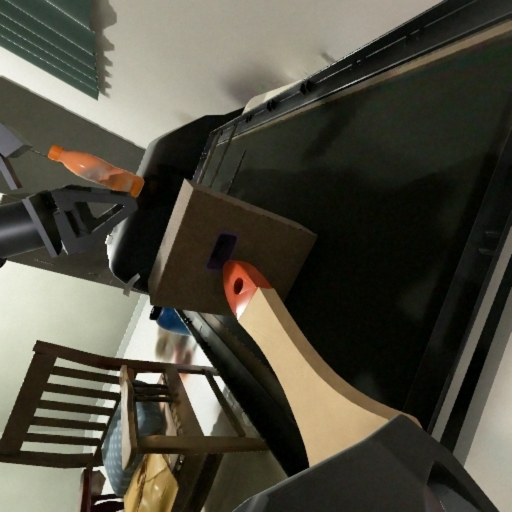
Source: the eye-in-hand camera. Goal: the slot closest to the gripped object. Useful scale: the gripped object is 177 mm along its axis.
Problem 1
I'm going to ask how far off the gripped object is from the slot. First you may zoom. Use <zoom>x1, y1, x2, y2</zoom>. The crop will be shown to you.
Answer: <zoom>170, 200, 350, 380</zoom>
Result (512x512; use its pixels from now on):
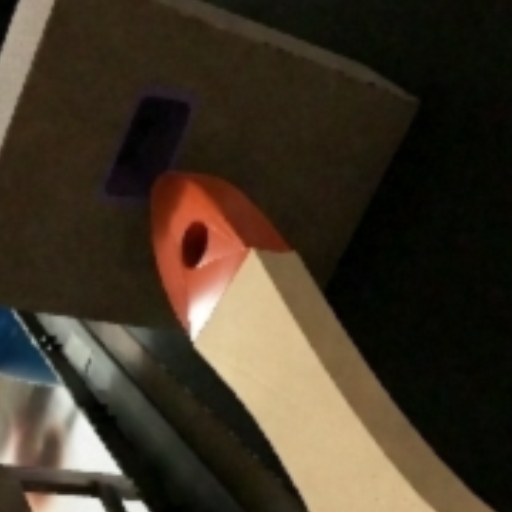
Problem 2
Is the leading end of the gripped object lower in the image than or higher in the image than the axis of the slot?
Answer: Lower
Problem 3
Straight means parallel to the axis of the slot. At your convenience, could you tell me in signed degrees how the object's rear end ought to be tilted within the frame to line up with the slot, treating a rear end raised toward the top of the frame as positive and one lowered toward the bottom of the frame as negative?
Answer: +9°
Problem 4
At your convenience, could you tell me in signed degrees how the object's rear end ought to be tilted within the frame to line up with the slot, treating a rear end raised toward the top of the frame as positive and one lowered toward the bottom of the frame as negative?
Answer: +9°
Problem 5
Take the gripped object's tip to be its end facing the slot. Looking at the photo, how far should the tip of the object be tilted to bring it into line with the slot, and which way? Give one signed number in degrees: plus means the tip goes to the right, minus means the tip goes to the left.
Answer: 3°
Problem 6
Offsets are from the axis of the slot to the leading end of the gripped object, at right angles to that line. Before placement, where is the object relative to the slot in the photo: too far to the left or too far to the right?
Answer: It's too far to the right.
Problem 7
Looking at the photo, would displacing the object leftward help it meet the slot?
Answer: Yes
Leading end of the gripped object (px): (170, 181)
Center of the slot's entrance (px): (148, 149)
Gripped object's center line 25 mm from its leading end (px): (219, 260)
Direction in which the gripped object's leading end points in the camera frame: [-0.42, -0.54, 0.73]
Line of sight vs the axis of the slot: 30°
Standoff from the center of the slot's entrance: 11.3 mm
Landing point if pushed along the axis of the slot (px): (154, 158)
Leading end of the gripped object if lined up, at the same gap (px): (164, 172)
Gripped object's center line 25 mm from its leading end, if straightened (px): (213, 244)
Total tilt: 9°
